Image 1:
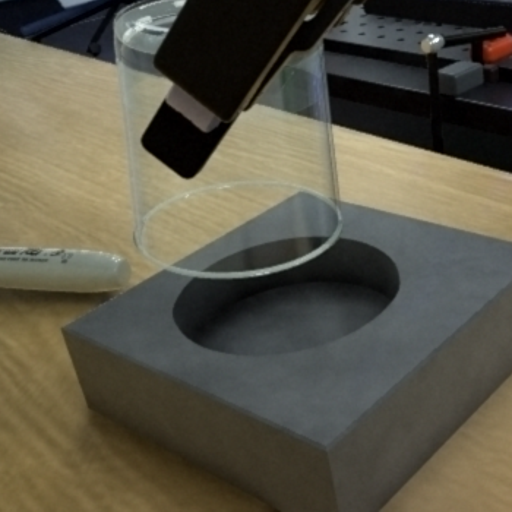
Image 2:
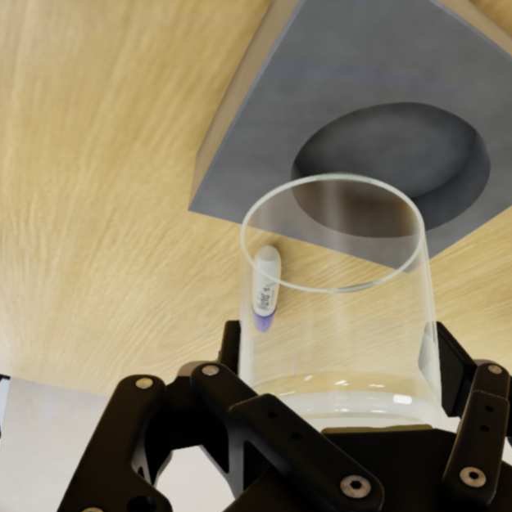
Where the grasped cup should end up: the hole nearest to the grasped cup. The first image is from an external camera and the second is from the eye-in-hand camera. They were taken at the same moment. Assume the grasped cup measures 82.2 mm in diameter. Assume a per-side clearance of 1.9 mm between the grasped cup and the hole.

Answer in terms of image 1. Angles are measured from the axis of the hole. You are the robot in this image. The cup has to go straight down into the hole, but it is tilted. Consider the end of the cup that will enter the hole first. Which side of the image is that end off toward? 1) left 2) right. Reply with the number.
1
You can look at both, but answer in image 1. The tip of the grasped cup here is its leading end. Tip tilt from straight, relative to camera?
2° away from the camera.
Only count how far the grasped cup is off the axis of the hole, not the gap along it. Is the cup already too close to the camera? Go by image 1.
No
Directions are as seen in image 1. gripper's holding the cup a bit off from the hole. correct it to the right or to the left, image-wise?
to the right
